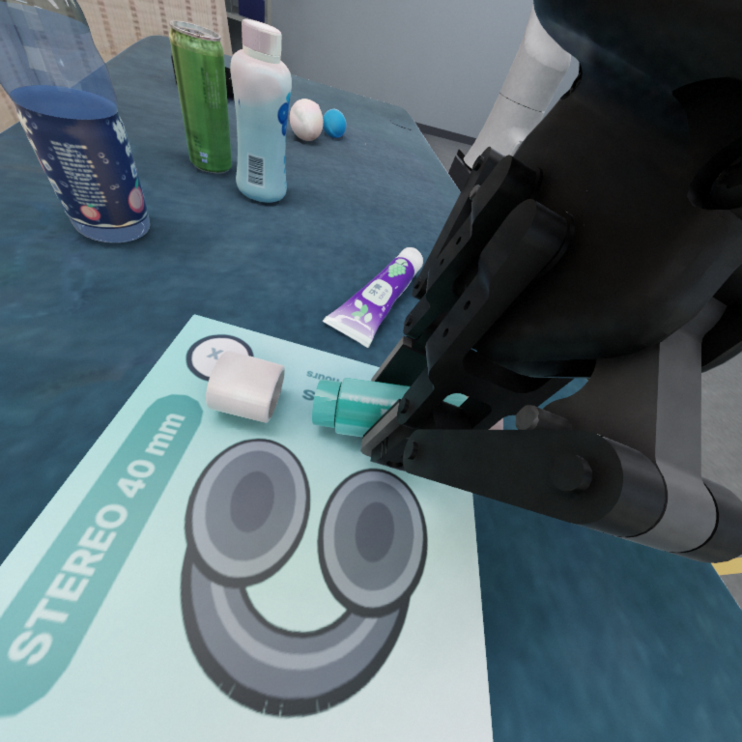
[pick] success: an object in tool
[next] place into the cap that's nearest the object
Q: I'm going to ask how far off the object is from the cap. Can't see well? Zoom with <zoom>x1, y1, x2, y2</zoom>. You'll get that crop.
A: <zoom>220, 330, 380, 490</zoom>
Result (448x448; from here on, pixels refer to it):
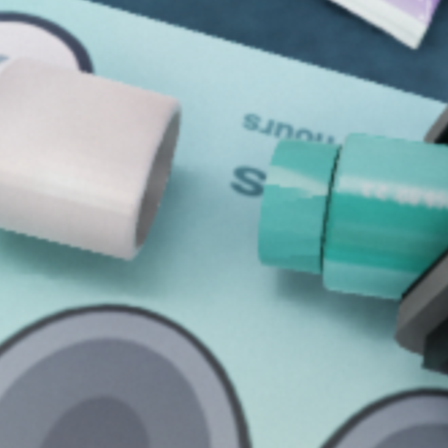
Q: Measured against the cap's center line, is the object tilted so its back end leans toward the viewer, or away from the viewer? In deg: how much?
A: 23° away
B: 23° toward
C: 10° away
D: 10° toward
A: D
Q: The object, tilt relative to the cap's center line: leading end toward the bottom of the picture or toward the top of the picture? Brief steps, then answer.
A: Leading end at (273,200)
20 mm back along its center line: (396,218)
If it were straight, that would be at (392,232)
The difference has a component of 14.5 px toward the top of the picture
At about 6.19 px/mm, that's 14.5 / 6.19 = 2.3 mm
Its back end leans asin(2.3 / 20) = 7° that way, so its leading end points toward the bottom of the picture
Final answer: down
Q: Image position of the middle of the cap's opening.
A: (158,179)
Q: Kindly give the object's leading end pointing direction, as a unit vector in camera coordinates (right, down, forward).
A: [-0.99, -0.14, 0.02]
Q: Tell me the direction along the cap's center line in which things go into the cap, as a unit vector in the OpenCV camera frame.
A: [-0.95, -0.27, -0.14]
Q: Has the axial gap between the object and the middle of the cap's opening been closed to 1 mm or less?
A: no
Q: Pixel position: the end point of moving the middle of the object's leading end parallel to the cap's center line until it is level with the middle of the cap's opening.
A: (163,171)
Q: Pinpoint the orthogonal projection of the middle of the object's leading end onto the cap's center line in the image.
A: (271,209)
